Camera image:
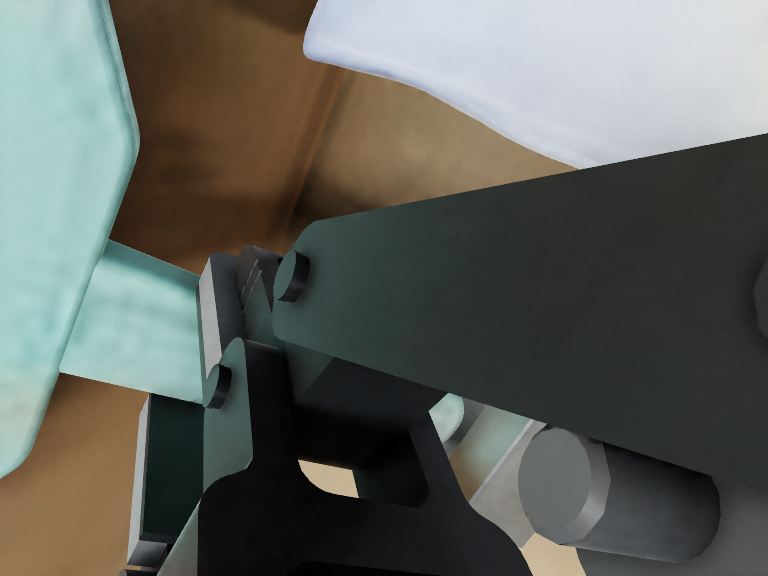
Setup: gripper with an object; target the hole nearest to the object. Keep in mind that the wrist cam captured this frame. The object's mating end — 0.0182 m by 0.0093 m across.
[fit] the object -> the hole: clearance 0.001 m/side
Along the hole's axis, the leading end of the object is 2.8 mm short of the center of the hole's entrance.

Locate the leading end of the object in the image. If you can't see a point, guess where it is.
[452, 418]

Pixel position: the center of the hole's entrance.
[457, 418]

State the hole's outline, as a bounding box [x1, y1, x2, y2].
[429, 370, 488, 467]

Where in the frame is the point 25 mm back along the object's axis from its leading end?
[357, 389]

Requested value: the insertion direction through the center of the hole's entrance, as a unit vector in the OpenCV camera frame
[0.86, 0.31, 0.41]

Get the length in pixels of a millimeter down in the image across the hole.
4.4

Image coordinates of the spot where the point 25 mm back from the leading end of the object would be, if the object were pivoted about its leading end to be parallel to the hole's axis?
[354, 392]

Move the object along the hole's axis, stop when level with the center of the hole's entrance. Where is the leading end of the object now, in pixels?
[462, 421]

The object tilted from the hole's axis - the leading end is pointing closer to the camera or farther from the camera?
farther

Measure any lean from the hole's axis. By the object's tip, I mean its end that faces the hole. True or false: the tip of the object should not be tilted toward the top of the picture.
False

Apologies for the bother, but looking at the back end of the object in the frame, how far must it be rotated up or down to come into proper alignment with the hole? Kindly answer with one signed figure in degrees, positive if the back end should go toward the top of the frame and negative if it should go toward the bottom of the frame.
-2°

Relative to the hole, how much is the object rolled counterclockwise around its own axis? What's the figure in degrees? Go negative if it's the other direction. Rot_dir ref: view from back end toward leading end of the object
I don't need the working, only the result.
4

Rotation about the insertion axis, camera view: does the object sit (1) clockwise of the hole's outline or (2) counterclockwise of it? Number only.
2

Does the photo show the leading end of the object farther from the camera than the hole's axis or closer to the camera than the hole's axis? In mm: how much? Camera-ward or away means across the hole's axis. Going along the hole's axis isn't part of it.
2.2 mm closer

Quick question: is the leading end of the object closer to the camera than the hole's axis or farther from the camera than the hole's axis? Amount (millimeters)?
2.2 mm closer
